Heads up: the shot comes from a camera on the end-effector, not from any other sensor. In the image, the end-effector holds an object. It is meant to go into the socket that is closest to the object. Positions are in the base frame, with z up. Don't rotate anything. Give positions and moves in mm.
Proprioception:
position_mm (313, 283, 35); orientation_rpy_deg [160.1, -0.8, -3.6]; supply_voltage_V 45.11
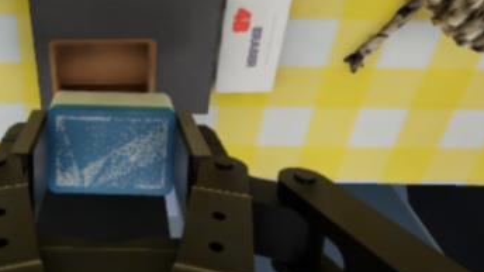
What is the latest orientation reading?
[160.1, -0.8, -3.6]
